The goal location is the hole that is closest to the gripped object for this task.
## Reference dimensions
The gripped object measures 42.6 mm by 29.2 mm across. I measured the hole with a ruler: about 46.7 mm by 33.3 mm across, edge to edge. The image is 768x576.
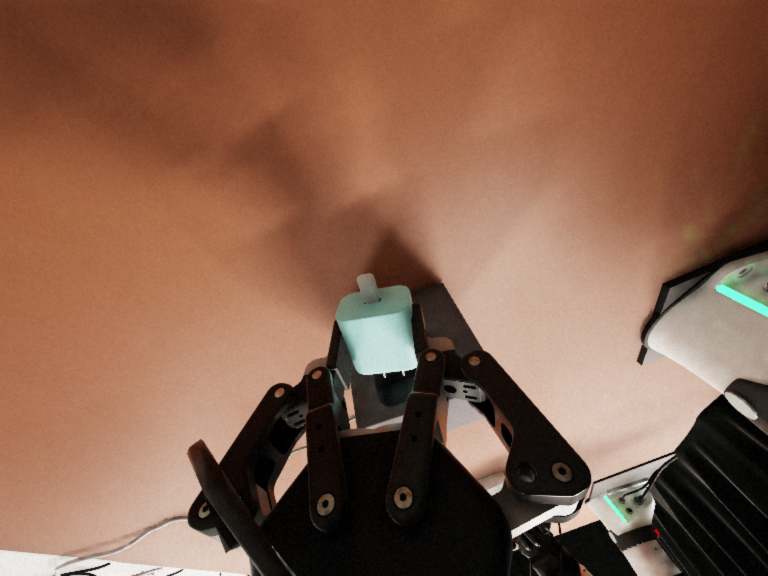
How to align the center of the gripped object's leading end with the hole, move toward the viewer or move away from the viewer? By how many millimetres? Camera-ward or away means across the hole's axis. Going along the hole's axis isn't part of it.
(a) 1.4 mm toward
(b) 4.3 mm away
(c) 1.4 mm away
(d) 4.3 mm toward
b
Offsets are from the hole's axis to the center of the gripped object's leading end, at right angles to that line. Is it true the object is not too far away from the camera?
Yes
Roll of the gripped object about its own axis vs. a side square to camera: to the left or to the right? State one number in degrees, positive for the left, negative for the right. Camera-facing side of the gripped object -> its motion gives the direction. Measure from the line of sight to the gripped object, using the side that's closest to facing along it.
+16
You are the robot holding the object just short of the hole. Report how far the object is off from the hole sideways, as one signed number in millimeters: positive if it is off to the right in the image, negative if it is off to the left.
-7.1 mm
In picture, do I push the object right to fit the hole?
Yes
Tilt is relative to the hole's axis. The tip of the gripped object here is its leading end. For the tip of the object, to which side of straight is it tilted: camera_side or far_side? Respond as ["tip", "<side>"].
["tip", "camera_side"]
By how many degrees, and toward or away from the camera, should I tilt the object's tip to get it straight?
12 degrees, away from the camera.
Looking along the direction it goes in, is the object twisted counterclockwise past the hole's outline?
No.
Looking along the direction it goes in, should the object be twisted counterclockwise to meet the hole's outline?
Yes.
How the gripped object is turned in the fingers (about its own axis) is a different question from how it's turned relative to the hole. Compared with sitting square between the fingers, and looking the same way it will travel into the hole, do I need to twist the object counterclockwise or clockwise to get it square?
counterclockwise
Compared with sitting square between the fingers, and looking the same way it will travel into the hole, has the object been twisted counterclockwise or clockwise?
clockwise
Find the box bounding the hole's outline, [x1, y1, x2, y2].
[374, 353, 442, 405]
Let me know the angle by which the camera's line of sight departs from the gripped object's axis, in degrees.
46
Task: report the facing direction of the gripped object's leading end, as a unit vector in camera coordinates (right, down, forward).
[0.24, 0.85, 0.47]
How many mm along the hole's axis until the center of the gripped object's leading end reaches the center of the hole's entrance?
17.0 mm
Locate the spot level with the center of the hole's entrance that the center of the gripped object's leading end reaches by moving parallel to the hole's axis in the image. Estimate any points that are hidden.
[399, 386]
